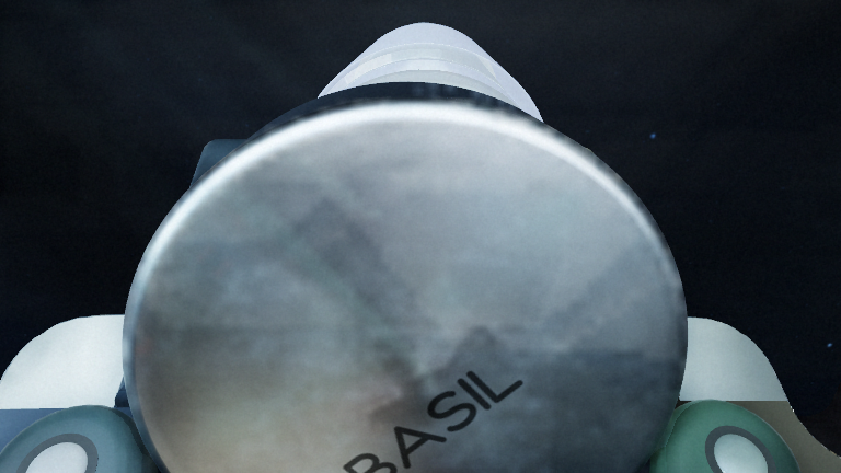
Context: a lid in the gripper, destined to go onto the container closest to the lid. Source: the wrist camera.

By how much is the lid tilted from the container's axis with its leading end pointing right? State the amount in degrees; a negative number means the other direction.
-4
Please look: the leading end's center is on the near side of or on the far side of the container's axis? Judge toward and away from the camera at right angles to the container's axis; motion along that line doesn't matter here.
far side
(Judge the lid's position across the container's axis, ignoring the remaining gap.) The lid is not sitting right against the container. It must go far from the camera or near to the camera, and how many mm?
Near to the camera, by 0.7 mm.
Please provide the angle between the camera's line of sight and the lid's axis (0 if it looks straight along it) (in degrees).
28
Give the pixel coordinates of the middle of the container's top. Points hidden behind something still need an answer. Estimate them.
[423, 208]
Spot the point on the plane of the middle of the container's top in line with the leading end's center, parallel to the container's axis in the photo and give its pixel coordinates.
[412, 212]
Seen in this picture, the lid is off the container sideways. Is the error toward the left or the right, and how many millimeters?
Toward the left, 1.6 mm
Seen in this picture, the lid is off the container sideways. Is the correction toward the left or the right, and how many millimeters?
Toward the right, 1.6 mm
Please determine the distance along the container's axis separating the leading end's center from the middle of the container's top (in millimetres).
25.8
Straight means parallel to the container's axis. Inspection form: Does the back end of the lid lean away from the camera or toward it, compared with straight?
The back end leans 4° toward the camera.
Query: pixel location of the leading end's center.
[407, 307]
